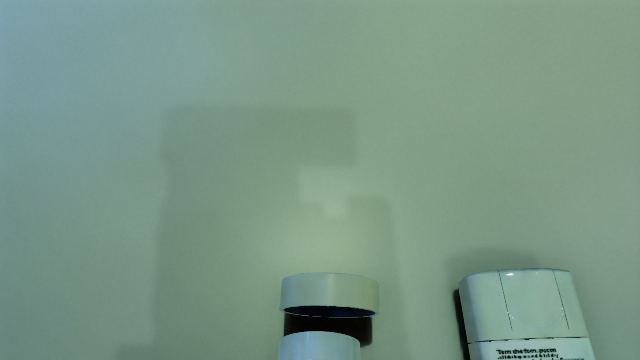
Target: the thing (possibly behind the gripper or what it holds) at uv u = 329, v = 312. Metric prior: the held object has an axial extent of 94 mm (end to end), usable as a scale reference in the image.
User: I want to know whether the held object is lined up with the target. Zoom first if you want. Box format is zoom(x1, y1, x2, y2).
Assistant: zoom(210, 180, 390, 360)
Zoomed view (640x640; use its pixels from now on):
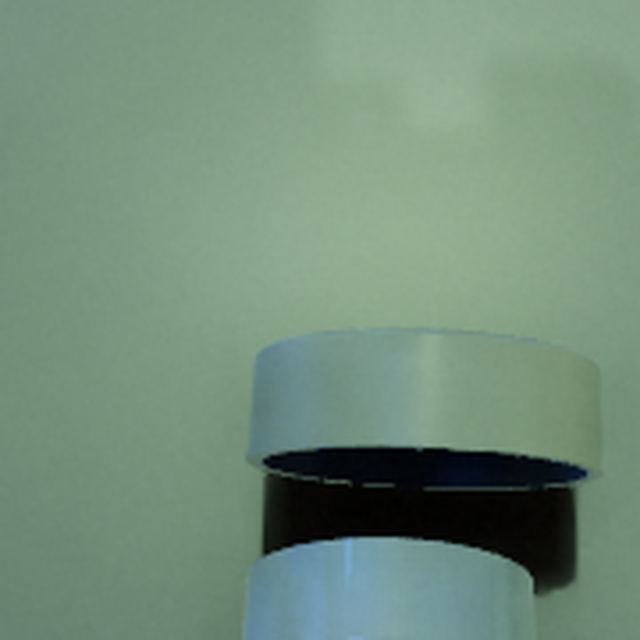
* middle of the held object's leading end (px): (390, 582)
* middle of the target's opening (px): (424, 469)
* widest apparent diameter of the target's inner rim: 325 px
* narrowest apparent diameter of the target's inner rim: 38 px
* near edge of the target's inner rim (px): (426, 448)
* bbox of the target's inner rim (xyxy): [263, 447, 587, 487]
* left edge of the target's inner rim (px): (260, 463)
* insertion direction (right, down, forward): [0.04, -0.91, 0.41]
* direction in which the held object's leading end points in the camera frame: [0.02, -0.79, 0.61]
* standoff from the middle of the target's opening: 12 mm
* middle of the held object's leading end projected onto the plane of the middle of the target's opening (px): (394, 470)
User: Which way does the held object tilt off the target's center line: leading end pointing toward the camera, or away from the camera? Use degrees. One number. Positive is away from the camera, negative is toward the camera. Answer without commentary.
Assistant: 13
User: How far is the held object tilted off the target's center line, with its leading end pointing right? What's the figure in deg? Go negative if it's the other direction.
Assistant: -1
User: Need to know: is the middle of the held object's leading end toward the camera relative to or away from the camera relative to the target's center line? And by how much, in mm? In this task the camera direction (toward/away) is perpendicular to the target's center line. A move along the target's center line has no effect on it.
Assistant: Unclear from this view: somewhere between 3 mm toward and 12 mm away. I'd look again from closer, or from another side.
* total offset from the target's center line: 4 mm
